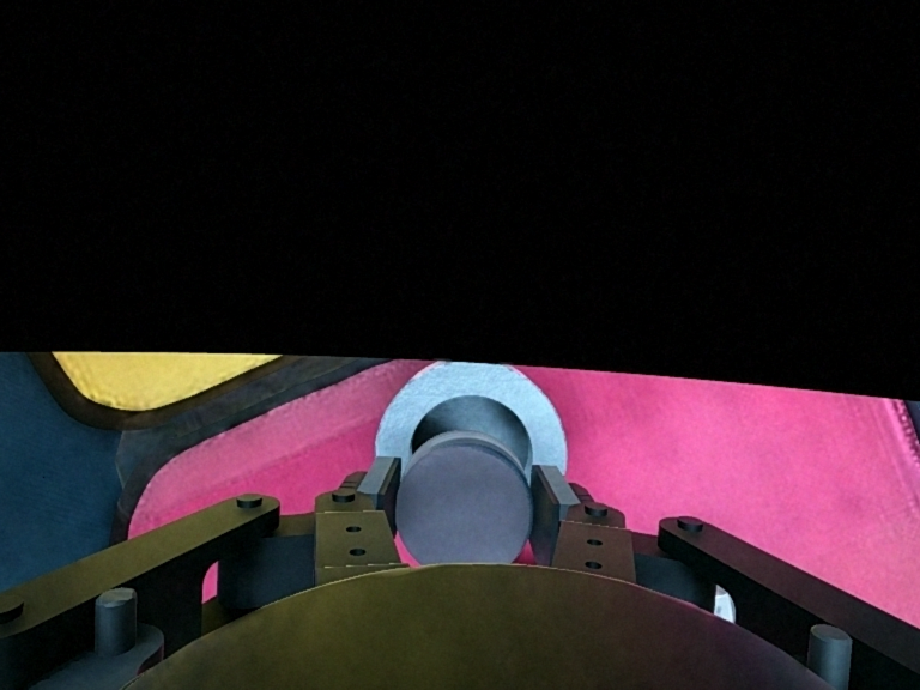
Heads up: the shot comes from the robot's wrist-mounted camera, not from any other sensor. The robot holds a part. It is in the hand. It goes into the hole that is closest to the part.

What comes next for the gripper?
Shift the part 0.2 cm right and 0.8 cm up in the image. Then guide it straight in.
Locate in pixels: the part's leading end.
(464, 492)
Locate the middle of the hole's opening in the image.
(470, 456)
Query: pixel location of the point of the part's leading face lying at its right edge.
(527, 492)
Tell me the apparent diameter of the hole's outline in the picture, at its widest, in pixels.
124 px
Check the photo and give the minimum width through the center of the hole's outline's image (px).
122 px
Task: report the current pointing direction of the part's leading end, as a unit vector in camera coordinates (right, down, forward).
[0.00, -0.05, 1.00]
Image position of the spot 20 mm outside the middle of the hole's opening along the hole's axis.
(471, 473)
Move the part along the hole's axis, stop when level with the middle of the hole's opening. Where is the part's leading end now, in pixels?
(464, 482)
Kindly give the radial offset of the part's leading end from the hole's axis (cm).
0.9 cm
